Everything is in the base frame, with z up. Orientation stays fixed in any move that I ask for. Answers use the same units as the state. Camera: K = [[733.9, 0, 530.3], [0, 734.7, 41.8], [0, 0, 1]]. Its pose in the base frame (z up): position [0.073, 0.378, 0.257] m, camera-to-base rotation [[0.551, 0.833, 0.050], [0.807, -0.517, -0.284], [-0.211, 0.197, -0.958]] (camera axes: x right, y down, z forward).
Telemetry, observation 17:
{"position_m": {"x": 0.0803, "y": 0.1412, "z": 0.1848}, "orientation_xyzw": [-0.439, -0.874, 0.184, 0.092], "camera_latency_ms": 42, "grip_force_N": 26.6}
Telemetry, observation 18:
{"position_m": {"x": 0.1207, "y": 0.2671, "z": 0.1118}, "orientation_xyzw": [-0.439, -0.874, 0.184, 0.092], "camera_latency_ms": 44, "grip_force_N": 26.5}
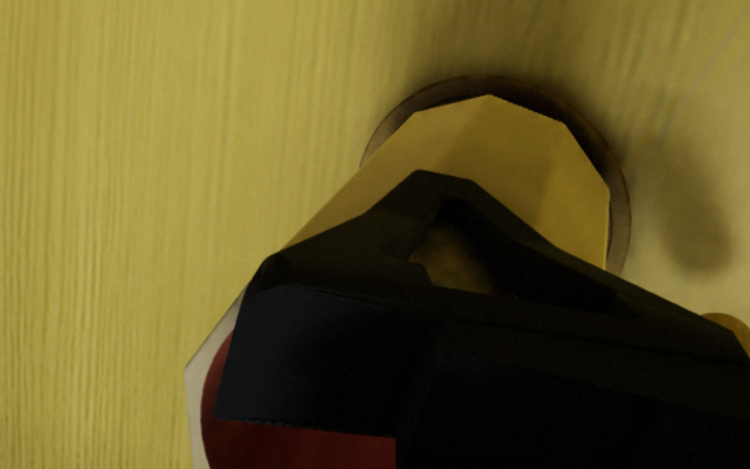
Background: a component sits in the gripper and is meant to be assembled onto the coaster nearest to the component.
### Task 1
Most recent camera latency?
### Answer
44 ms
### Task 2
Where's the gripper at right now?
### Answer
{"x": 0.1207, "y": 0.2671, "z": 0.1118}
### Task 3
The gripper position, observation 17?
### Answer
{"x": 0.0803, "y": 0.1412, "z": 0.1848}
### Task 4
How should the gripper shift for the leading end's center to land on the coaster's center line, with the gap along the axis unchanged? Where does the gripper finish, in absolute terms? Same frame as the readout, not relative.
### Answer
{"x": 0.1239, "y": 0.2614, "z": 0.1118}
